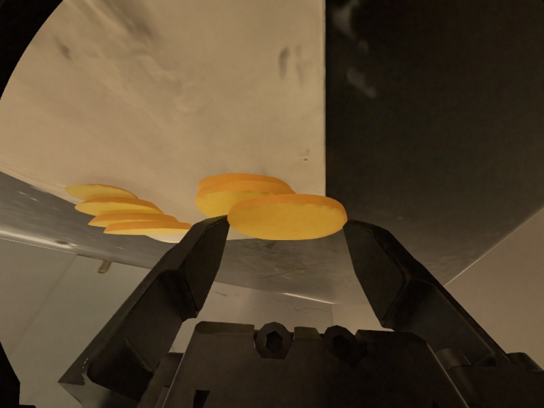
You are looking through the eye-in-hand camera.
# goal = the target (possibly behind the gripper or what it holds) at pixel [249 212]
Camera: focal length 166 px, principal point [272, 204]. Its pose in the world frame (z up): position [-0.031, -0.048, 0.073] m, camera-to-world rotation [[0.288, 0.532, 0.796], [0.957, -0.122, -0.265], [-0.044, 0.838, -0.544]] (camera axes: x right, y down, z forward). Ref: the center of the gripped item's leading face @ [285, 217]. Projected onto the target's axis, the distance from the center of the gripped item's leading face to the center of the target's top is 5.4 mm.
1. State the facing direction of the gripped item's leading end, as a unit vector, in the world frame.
[-0.02, -0.01, -1.00]

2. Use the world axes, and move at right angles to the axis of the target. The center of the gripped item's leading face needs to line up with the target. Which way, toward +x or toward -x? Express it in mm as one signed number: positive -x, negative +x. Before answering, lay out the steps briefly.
Move to the right ≈ -24.7 mm, along [0.34, 0.94, 0.00]
Move away from the viewer ≈ 5.6 mm, along [0.94, -0.34, 0.00]
x: -24.7 × 0.34 + 5.6 × 0.94 = -3.1 mm
Answer: +3.1

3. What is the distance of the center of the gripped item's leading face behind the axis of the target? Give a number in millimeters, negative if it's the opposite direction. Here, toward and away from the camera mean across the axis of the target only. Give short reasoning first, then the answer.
Leading end at [285, 217], target at [249, 212]
Gap along the axis ≈ 5.4 mm
Pushed straight on, it lands at [285, 210]
Its miss has a component of 4.2 px toward the viewer
Scale that way ≈ 0.75 px/mm
Offset = 4.2 / 0.75 = 5.6 mm
Answer: -5.6

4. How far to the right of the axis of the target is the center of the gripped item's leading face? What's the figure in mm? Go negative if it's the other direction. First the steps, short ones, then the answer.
Leading end at [285, 217], target at [249, 212]
Gap along the axis ≈ 5.4 mm
Pushed straight on, it lands at [285, 210]
Its miss has a component of 36.6 px to the right
Scale that way ≈ 1.48 px/mm
Offset = 36.6 / 1.48 = 24.7 mm
Answer: +24.7

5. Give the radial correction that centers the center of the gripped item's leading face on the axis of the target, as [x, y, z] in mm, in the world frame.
[-3.3, -25.1, 0.0]

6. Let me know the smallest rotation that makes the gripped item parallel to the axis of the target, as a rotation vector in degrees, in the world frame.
[1, -1, 0]

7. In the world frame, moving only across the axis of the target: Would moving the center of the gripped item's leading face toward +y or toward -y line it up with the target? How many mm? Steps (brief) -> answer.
Move to the right ≈ -24.7 mm, along [0.34, 0.94, 0.00]
Move away from the viewer ≈ 5.6 mm, along [0.94, -0.34, 0.00]
y: -24.7 × 0.94 + 5.6 × -0.34 = -25.1 mm
Answer: -y, 25.1 mm

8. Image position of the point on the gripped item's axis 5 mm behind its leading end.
[286, 224]

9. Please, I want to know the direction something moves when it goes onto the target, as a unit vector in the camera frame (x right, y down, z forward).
[0.04, -0.84, 0.54]

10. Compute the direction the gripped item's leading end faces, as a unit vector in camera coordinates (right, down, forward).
[0.03, -0.84, 0.54]

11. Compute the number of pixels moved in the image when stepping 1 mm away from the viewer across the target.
0.7

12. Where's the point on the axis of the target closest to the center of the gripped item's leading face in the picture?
[248, 219]
